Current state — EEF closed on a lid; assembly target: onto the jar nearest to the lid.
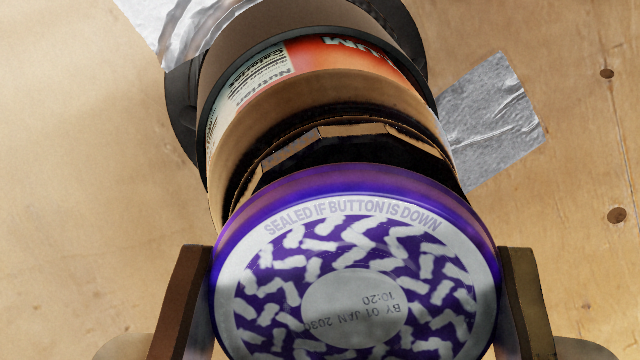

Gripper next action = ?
Tilt the lid's back end 11° right and 4° towards the camera, pivoting on its leading end. Move the lid 3 mm right and 2 mm towards the camera. Then guide it straight on.

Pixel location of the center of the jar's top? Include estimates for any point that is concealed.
(355, 248)

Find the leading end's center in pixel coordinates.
(353, 286)

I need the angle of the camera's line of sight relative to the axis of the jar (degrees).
30°

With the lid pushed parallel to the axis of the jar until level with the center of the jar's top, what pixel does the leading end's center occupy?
(345, 260)

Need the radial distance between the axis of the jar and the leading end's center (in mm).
4 mm
